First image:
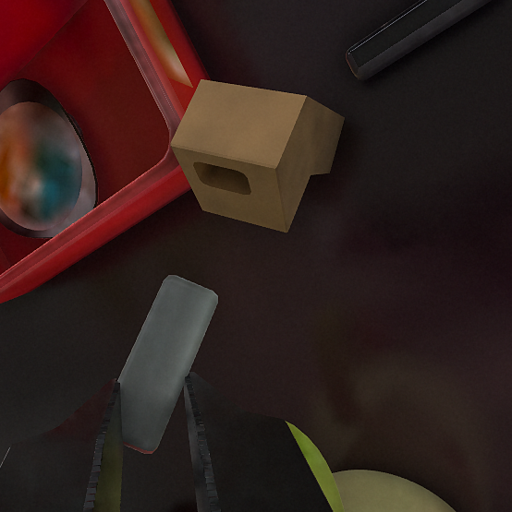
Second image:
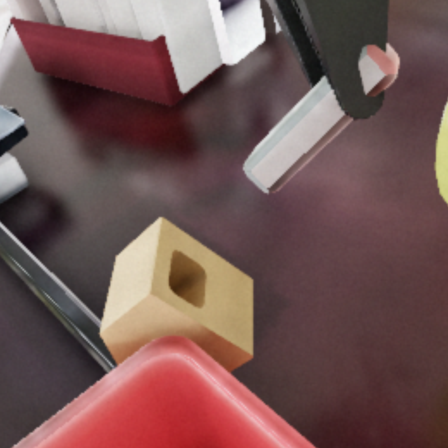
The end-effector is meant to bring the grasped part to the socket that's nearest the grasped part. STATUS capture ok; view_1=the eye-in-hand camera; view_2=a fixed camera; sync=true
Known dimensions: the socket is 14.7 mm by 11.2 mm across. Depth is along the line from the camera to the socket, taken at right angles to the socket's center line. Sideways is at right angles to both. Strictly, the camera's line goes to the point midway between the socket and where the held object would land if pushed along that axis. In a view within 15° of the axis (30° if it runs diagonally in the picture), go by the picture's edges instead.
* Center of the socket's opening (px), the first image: (222, 178)
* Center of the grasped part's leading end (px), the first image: (193, 286)
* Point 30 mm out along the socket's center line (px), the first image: (174, 286)
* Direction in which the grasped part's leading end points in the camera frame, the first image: [0.38, -0.88, 0.28]
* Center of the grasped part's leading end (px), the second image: (259, 175)
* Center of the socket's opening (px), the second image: (188, 278)
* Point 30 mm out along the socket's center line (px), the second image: (277, 208)
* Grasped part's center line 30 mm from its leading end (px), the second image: (362, 73)
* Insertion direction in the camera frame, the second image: [-0.68, 0.49, 0.55]
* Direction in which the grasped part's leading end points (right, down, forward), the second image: [-0.62, 0.54, 0.57]
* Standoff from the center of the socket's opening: 30 mm
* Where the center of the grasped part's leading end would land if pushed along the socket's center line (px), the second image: (172, 248)
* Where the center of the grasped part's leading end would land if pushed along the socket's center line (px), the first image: (243, 171)
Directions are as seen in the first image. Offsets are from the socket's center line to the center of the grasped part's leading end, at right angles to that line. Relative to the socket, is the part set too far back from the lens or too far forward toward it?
Too far forward toward the lens, 8 mm.
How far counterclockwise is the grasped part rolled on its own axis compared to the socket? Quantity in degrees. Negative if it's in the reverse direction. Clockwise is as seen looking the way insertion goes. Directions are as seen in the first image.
-19
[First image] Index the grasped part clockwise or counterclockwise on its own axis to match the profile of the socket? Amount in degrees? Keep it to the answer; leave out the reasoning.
Counterclockwise, 19°
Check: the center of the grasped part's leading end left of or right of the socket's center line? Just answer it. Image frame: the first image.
Right
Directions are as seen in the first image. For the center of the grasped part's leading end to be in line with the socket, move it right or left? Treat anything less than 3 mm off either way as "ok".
Left
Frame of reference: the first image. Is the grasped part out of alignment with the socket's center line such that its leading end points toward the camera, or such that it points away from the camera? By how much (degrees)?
Away, 4°
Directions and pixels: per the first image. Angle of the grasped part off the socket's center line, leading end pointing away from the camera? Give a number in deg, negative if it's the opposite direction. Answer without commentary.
4
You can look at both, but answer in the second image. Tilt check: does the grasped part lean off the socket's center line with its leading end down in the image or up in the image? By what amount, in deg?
Down, 4°
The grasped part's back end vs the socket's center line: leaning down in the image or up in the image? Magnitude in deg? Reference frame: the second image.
Up, 4°
